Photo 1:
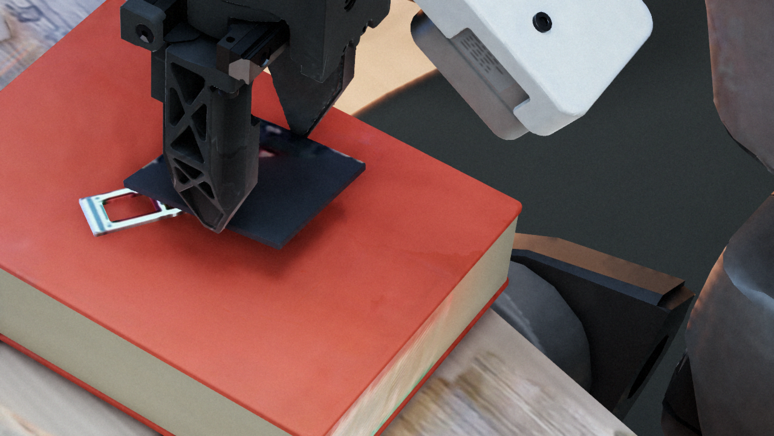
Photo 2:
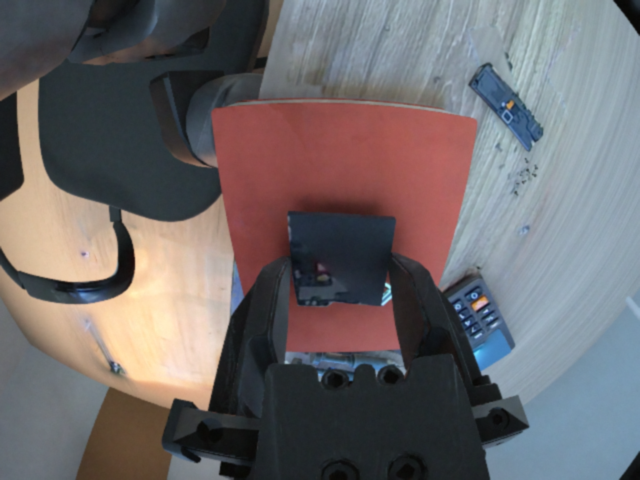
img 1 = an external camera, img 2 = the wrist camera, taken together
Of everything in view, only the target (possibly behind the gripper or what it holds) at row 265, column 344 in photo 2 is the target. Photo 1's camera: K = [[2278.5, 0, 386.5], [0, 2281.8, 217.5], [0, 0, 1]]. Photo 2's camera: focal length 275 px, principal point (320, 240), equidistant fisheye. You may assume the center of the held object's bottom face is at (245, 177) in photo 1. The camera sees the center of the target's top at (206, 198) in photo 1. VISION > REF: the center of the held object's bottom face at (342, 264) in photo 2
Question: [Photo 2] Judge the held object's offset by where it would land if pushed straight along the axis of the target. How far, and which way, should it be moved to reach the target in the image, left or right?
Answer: 1 mm right

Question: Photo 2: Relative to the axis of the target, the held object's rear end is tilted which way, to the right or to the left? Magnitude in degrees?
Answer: 1° left

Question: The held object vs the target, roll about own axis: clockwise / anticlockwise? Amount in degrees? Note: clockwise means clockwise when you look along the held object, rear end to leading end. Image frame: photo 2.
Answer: 1° clockwise

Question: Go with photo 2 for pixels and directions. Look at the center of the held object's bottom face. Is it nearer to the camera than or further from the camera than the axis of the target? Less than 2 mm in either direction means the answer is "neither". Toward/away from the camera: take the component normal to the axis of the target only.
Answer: nearer

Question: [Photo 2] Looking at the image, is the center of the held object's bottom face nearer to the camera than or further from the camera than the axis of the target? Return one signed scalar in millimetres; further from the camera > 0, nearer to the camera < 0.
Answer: -12

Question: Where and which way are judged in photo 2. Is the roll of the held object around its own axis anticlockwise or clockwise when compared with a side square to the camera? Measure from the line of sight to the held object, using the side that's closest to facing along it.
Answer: clockwise

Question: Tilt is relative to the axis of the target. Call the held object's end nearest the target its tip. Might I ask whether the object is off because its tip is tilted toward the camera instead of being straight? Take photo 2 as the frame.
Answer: Yes
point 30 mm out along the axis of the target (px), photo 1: (208, 131)
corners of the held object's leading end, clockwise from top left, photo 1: (124, 186), (212, 102), (366, 168), (280, 258)
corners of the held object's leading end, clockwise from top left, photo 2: (287, 210), (402, 212), (379, 302), (295, 303)
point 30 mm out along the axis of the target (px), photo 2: (349, 307)
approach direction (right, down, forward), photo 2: [-0.01, -0.54, 0.84]
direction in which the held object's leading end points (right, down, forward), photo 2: [-0.01, -0.64, 0.77]
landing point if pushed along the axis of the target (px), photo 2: (339, 246)
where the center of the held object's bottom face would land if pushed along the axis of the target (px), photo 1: (243, 210)

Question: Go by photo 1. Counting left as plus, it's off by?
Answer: -12 mm
